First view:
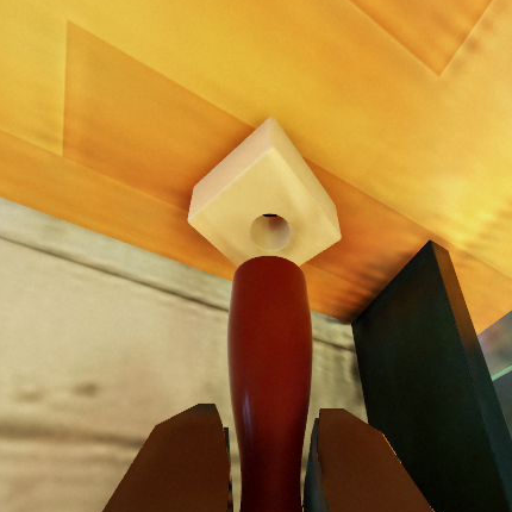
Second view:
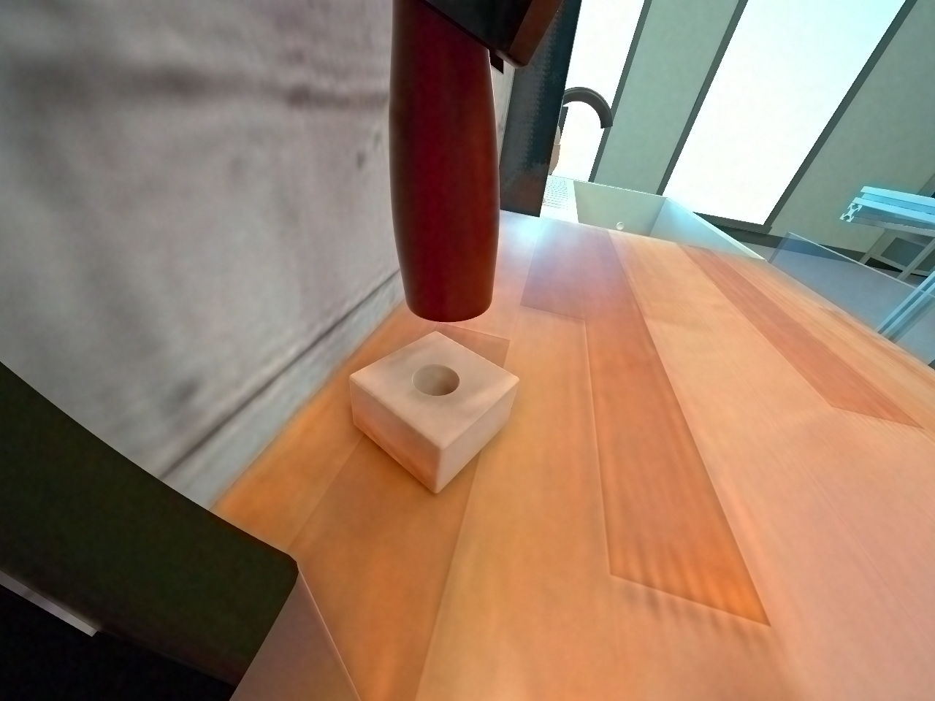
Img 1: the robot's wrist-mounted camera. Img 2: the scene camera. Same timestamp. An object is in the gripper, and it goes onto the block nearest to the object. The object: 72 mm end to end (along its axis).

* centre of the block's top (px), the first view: (267, 230)
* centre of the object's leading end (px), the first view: (269, 281)
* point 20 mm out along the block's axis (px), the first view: (267, 281)
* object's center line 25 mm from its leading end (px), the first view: (270, 376)
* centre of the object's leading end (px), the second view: (449, 301)
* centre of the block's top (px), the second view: (438, 376)
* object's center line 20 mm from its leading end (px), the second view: (445, 194)
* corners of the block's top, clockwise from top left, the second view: (346, 374), (435, 329), (521, 377), (442, 449)
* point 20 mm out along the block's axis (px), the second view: (446, 302)
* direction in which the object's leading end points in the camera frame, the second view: [0.00, 0.80, 0.60]
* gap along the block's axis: 20.5 mm
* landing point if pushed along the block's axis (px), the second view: (440, 377)
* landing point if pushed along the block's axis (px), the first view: (268, 229)
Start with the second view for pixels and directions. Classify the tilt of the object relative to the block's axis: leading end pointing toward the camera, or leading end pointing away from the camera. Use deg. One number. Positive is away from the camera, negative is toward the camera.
1
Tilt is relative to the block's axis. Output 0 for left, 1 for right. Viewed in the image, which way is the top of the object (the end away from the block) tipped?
0
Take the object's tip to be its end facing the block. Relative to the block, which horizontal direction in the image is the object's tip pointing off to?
Right
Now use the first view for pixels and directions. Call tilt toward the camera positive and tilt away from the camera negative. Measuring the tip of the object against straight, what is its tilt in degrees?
+8°
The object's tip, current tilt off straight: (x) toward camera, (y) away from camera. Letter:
x
